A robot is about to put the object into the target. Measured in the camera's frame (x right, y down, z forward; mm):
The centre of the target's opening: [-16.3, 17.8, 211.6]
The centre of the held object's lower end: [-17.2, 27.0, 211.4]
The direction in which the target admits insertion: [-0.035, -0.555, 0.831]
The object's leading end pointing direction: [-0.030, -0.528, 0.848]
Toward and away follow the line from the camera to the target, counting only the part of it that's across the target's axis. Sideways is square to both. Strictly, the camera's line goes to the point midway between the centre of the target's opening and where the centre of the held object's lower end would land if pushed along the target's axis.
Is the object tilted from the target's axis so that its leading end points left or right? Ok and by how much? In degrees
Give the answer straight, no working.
0.5° right
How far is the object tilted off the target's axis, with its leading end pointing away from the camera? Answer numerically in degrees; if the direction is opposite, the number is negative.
1.8
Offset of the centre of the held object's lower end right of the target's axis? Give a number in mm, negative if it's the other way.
-0.5
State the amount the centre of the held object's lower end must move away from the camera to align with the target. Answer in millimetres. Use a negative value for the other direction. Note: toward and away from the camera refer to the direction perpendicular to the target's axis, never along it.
-7.6
